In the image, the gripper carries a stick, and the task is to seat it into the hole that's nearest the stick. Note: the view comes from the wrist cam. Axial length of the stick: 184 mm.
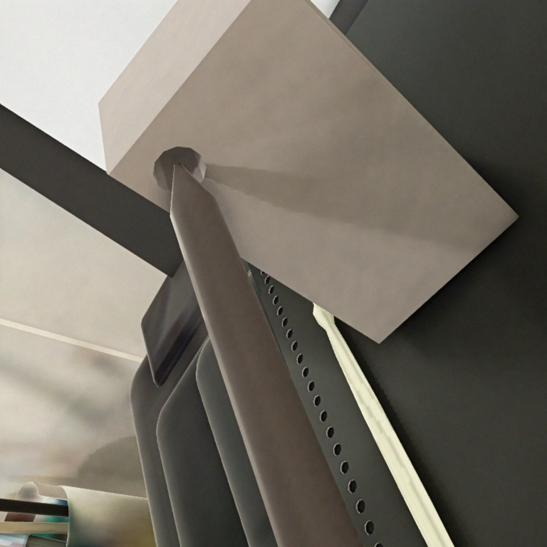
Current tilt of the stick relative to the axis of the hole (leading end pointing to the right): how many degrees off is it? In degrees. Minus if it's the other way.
-2
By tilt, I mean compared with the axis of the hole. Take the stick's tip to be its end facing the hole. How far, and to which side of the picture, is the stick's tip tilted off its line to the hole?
2° to the left
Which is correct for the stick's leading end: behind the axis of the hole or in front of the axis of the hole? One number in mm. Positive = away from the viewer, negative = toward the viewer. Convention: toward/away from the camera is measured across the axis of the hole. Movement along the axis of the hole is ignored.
-2
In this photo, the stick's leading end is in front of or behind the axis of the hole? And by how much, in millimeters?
2 mm in front
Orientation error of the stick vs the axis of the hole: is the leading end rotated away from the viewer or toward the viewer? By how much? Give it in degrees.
7° toward
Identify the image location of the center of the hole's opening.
x=179, y=170
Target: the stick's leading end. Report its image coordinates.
x=176, y=163
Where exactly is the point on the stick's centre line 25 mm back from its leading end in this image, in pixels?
x=209, y=250
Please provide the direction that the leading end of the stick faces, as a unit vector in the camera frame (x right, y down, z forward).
[-0.31, -0.66, 0.68]
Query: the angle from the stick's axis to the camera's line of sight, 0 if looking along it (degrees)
34
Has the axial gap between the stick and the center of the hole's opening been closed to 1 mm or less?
yes
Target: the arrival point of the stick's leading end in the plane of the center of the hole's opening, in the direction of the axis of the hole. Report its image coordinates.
x=176, y=162
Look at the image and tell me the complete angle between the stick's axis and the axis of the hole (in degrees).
7
